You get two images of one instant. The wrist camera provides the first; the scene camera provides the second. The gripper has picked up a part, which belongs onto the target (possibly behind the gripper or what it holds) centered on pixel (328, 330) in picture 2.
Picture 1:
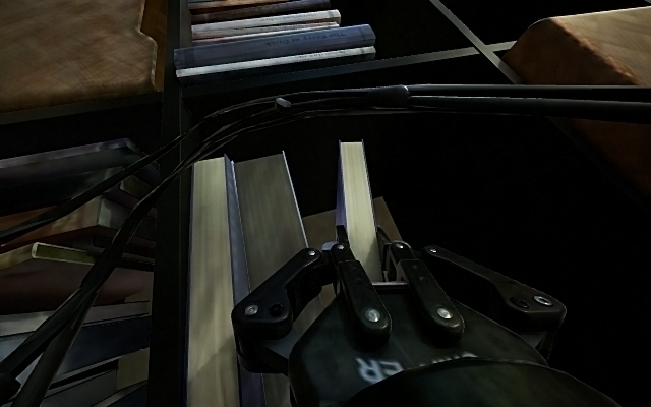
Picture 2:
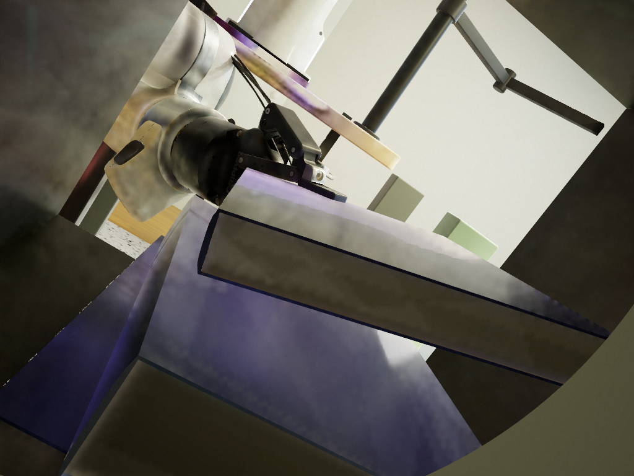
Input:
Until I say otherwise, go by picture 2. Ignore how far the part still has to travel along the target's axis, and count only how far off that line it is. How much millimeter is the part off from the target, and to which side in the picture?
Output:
6.9 mm to the left
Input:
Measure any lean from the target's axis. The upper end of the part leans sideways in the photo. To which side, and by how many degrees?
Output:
Left, 16°
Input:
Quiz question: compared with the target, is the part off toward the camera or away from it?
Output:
Away from it
